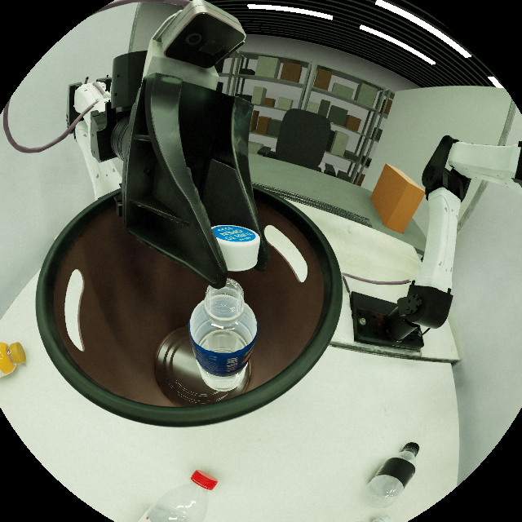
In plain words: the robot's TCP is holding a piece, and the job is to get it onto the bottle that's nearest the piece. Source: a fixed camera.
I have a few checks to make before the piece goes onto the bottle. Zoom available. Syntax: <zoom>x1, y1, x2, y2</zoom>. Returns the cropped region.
<zoom>180, 220, 300, 340</zoom>
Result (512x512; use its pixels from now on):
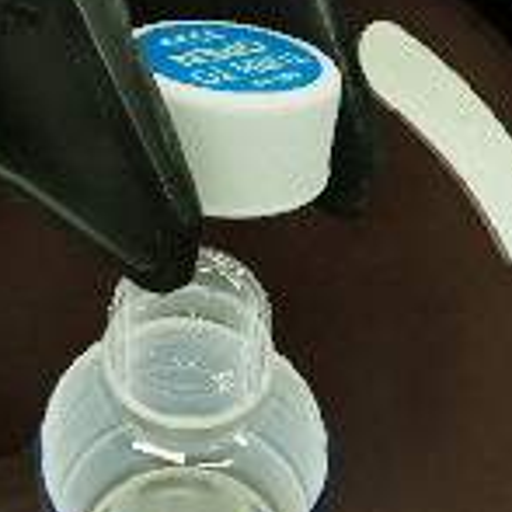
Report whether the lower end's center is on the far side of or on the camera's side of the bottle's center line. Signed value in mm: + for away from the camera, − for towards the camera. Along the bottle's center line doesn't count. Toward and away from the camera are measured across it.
-1
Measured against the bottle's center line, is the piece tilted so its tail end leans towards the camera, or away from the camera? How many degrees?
16.9 degrees away
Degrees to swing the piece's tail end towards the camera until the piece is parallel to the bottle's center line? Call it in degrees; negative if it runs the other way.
+16.9
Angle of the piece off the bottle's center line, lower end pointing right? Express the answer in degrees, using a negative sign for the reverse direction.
-0.8
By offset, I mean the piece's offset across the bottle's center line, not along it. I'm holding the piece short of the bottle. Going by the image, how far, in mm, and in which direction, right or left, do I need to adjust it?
1 mm, left
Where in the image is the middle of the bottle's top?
(190, 301)
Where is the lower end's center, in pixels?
(213, 158)
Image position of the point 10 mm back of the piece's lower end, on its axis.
(222, 90)
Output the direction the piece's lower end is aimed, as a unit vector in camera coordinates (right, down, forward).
[-0.17, 0.88, 0.44]
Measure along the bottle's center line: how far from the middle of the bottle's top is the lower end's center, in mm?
33 mm
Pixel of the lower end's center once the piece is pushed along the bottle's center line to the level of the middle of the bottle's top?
(199, 305)
